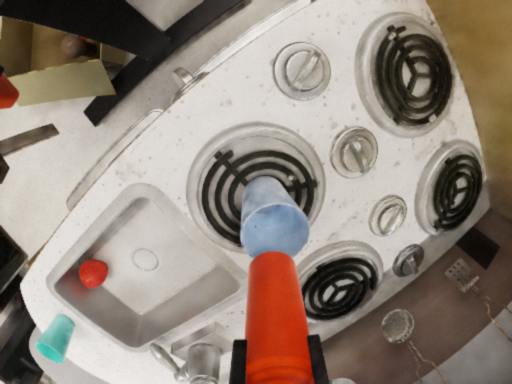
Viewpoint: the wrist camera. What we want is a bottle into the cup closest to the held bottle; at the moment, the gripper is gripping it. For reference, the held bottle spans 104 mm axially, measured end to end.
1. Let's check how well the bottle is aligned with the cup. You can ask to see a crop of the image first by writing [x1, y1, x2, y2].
[150, 74, 460, 384]
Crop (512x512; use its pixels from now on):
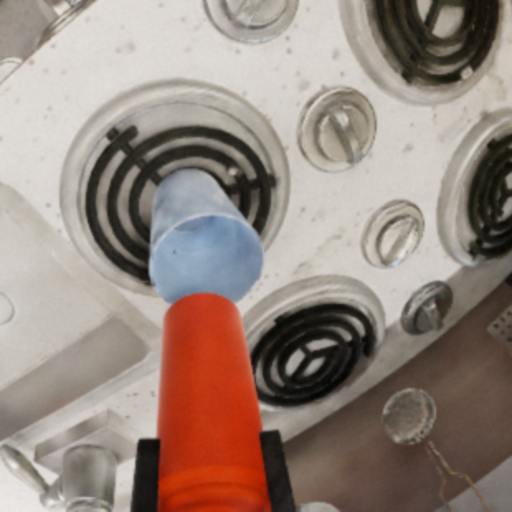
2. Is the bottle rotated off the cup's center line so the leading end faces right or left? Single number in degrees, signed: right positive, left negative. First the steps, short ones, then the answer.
Leading end at [202, 322]
50 mm back along its center line: [208, 415]
If it were straight, that would be at [227, 413]
The difference has a component of 18.1 px left
At about 3.03 px/mm, that's 18.1 / 3.03 = 6.0 mm
Its rear end leans asin(6.0 / 50) = 7° that way, so its leading end points right
So: 7
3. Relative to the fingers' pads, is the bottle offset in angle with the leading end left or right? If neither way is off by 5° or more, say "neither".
neither
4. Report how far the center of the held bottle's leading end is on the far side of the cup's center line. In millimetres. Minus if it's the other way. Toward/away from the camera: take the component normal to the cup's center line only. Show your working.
Leading end at [202, 322], cup at [208, 266]
Gap along the axis ≈ 7.7 mm
Pushed straight in, it lands at [199, 311]
Its miss has a component of 40.8 px away from the camera
Scale that way ≈ 1.91 px/mm
Offset = 40.8 / 1.91 = 21.4 mm
So: 21.4
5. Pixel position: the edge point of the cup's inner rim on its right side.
[261, 249]
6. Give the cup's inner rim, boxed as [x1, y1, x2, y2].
[152, 215, 262, 310]
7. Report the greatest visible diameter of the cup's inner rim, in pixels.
112
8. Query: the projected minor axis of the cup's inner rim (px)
93
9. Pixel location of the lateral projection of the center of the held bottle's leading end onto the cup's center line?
[211, 276]
